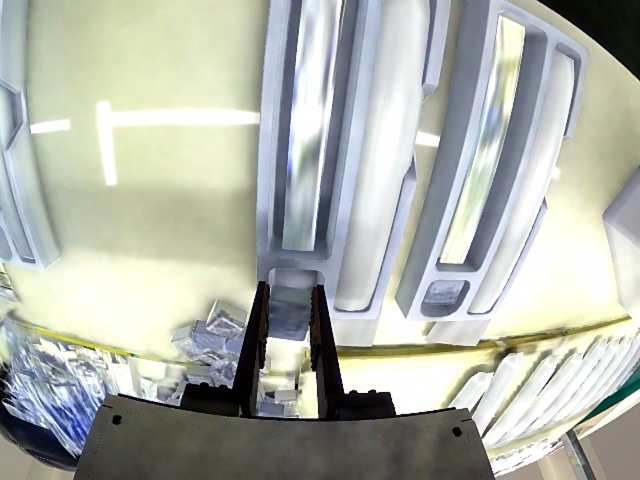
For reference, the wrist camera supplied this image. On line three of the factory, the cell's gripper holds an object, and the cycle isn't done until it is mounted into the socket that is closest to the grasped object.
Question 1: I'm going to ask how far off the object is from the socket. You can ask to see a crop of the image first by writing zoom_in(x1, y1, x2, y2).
zoom_in(210, 220, 350, 360)
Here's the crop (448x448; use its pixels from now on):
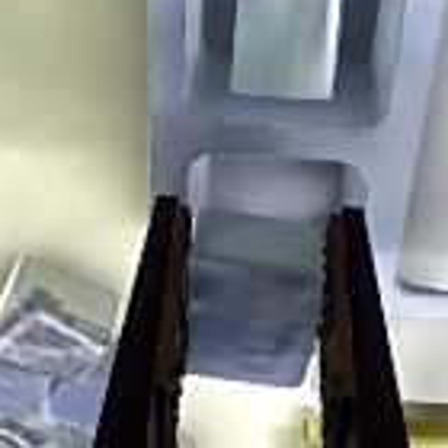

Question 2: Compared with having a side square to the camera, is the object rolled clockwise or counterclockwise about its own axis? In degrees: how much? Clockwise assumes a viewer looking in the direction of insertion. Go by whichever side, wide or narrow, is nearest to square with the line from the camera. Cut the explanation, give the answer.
clockwise, 8 degrees

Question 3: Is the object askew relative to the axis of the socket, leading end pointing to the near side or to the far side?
far side

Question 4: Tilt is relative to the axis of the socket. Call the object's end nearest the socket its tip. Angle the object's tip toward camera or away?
toward

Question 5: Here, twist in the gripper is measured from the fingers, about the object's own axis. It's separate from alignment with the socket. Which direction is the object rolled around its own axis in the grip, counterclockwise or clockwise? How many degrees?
clockwise, 7 degrees

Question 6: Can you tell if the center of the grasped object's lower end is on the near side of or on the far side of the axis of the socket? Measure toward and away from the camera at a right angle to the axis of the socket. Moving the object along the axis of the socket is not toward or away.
far side

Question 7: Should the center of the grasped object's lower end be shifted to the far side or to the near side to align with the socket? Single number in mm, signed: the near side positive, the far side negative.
+2
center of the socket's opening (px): [273, 224]
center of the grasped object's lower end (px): [251, 272]
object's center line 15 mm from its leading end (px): [249, 321]
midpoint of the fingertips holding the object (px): [256, 256]
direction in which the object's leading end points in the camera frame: [-0.05, -0.47, 0.88]
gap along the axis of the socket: 13 mm
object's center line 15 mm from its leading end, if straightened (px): [248, 325]
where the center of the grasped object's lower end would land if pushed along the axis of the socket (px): [253, 230]
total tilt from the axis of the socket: 4 degrees
